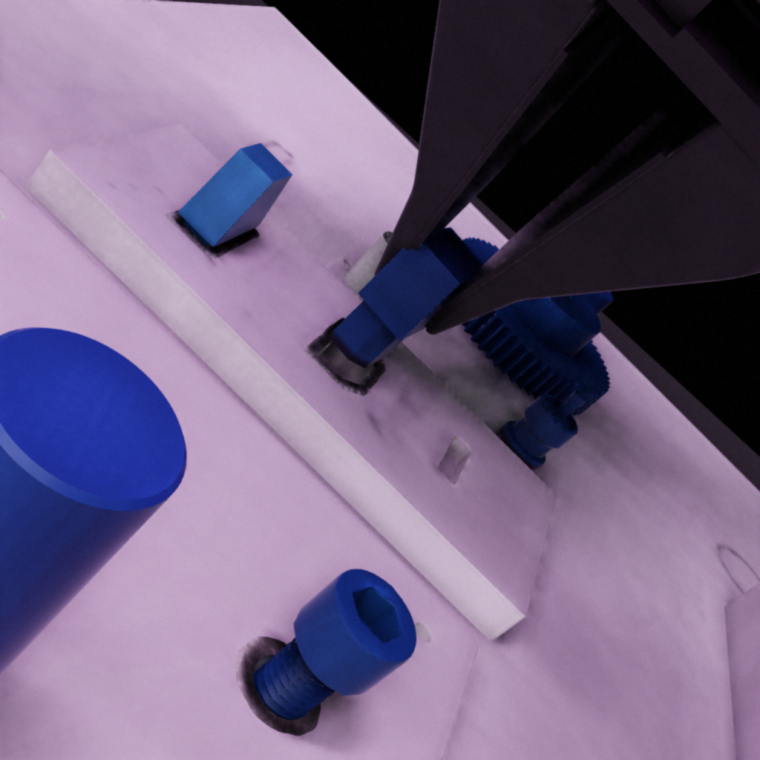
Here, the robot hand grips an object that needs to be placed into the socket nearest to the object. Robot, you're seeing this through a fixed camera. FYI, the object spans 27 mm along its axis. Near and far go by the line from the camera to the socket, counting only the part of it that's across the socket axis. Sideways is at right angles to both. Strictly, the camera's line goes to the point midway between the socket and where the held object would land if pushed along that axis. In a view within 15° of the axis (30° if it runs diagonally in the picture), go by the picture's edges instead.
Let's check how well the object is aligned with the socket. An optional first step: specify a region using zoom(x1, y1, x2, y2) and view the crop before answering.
zoom(240, 200, 490, 450)
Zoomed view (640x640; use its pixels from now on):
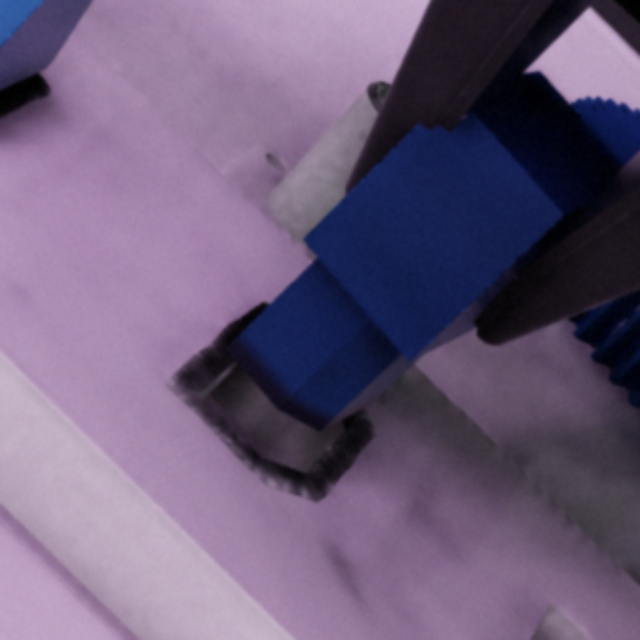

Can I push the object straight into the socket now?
Yes. It's lined up and straight, so slide it straight in.
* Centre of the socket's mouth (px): (284, 403)
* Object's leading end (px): (308, 373)
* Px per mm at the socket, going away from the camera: 5.7
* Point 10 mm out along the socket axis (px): (367, 318)
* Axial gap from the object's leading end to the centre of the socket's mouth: 3.0 mm
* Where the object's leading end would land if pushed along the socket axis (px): (283, 398)
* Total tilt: 2°
